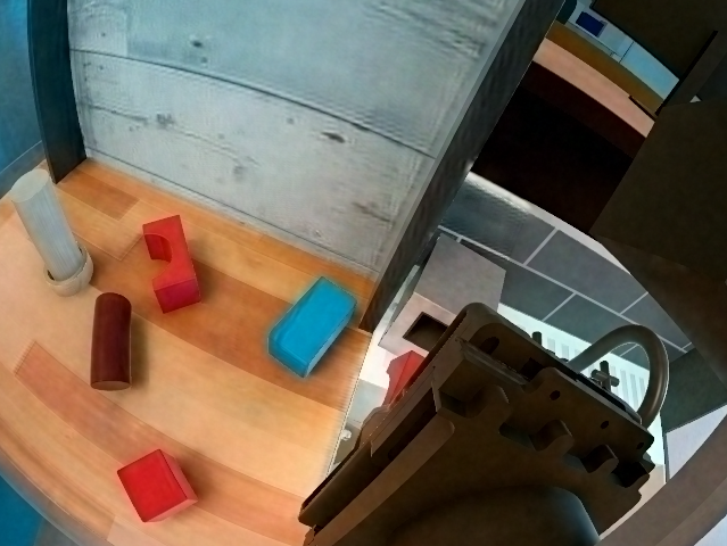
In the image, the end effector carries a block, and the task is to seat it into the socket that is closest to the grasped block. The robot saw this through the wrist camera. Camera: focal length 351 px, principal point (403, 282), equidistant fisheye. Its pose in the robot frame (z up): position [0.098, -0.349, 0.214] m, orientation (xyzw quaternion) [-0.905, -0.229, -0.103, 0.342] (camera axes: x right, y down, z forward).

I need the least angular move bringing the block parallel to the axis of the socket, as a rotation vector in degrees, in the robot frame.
[-9, 0, -2]
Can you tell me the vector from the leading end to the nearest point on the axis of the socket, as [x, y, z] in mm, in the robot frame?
[1.7, 0.0, 0.6]
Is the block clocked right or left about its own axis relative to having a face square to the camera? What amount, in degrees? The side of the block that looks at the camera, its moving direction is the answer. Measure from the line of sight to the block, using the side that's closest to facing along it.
Right, 22 degrees
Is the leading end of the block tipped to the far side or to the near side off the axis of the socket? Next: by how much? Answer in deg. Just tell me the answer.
Near side, 9 degrees
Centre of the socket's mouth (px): (436, 338)
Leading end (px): (422, 366)
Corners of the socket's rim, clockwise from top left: (423, 313), (470, 339), (447, 360), (404, 337)
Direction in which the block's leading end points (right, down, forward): [0.36, -0.76, 0.54]
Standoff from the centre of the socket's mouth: 22 mm
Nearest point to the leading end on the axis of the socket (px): (425, 367)
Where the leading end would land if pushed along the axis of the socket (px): (433, 337)
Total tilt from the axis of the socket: 9 degrees
